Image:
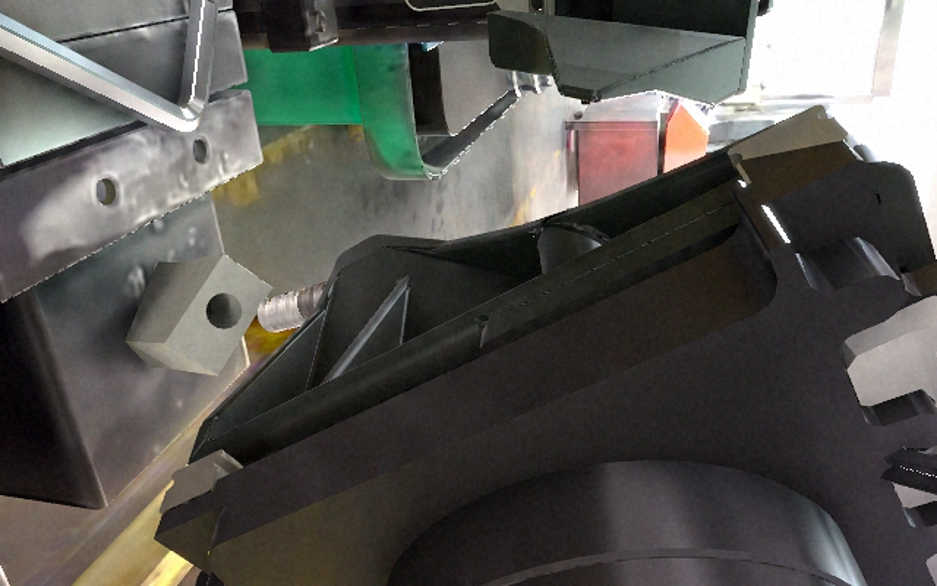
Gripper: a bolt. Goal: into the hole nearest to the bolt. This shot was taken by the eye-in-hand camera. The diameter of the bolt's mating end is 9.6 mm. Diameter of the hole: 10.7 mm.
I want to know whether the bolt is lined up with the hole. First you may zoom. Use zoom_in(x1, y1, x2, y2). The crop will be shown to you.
zoom_in(180, 250, 340, 410)
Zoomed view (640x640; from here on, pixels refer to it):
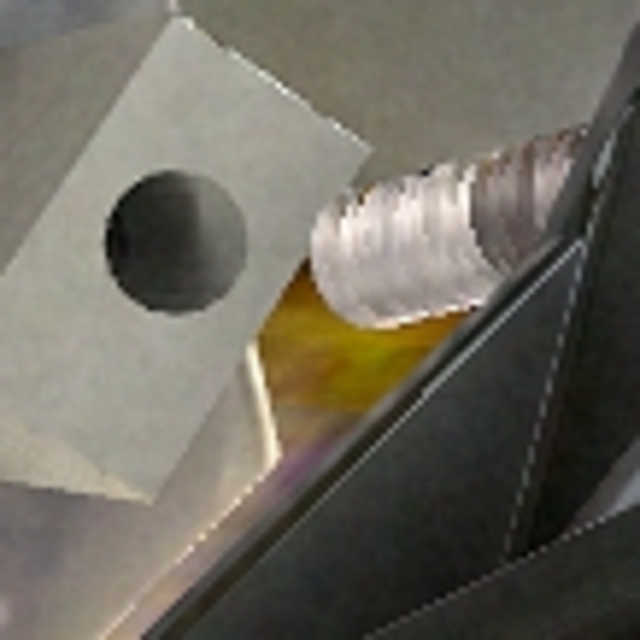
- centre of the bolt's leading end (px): [359, 261]
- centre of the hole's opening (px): [177, 242]
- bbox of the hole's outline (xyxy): [104, 170, 247, 314]
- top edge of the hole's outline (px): [174, 168]
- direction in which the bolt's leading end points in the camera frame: [-0.79, 0.19, 0.58]
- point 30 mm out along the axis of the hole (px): [340, 235]
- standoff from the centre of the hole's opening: 21.0 mm
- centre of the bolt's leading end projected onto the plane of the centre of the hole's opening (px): [244, 264]
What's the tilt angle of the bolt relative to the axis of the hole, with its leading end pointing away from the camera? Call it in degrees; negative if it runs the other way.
-15
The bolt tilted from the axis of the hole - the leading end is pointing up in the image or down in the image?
down
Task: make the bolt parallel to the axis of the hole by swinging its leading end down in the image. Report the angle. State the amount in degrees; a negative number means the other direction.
-9
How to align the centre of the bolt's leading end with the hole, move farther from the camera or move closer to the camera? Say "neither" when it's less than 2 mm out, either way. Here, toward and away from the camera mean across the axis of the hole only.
closer
